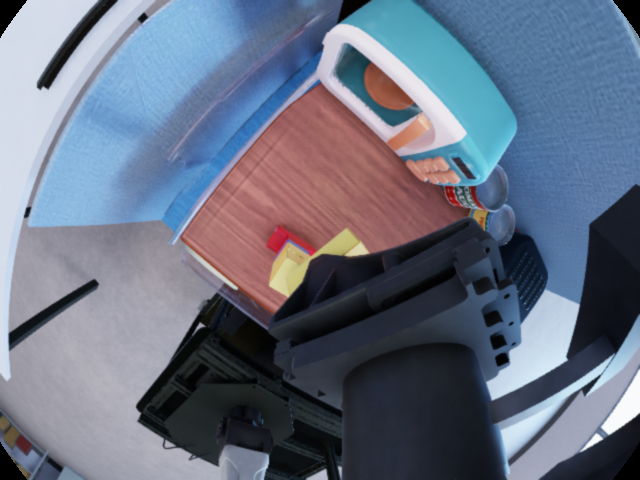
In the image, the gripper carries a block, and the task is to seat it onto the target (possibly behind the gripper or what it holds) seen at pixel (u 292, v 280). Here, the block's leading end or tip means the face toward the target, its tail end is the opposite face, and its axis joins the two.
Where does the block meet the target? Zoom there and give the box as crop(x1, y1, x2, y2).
crop(220, 170, 390, 340)
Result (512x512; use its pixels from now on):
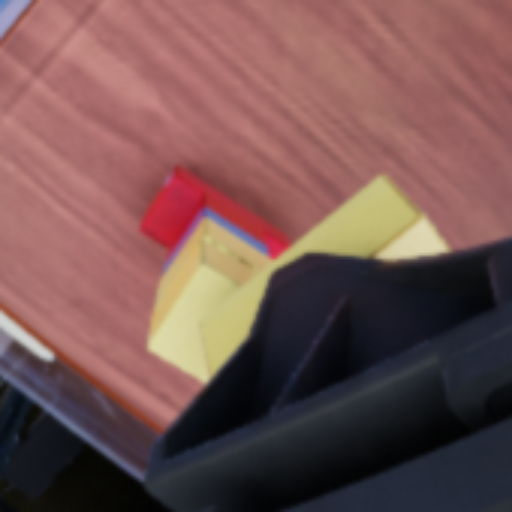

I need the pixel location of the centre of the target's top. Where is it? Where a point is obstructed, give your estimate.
[217, 333]

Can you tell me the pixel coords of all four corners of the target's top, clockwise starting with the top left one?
[200, 261], [291, 315], [233, 400], [144, 350]

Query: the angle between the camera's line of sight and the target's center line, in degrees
21 deg

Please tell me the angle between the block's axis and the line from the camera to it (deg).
31 deg

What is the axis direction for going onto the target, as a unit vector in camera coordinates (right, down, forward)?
[-0.13, -0.20, 0.97]

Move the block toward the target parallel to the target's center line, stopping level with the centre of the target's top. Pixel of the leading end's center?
[315, 273]

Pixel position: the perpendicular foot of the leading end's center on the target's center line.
[218, 348]

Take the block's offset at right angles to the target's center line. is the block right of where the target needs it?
yes

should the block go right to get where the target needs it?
no

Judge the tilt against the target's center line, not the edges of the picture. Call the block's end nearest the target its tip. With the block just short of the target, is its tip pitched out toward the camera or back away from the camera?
Out toward the camera

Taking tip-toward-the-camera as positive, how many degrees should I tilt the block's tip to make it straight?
-11 degrees

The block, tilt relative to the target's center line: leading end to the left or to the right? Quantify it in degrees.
Left, 3 deg

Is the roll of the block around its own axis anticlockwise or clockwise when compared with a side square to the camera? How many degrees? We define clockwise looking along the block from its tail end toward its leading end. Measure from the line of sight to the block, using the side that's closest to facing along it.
Anticlockwise, 12 deg

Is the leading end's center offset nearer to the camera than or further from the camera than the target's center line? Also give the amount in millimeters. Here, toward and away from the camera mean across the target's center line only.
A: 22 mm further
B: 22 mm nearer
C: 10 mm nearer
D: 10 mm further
C

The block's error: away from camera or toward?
Toward the camera.

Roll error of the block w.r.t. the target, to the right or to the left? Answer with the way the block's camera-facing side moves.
Right

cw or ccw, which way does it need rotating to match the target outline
ccw
